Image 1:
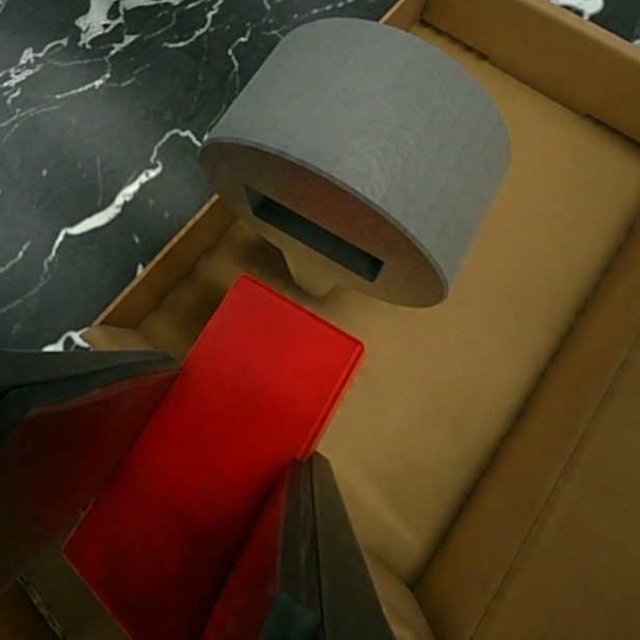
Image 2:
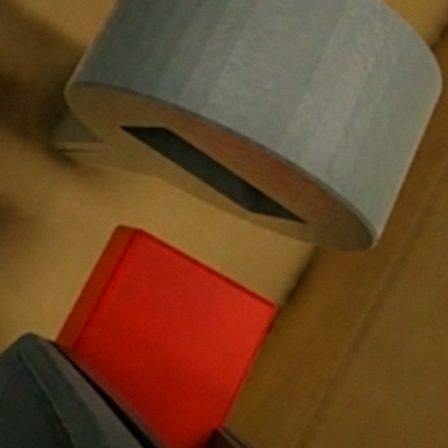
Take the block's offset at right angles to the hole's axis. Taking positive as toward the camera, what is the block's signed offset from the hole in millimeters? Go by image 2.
-6.4 mm
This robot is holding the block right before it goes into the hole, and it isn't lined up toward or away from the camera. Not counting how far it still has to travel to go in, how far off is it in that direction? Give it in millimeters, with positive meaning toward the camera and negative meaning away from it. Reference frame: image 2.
-6.4 mm
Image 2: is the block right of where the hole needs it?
yes
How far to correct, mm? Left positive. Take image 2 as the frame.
4.2 mm
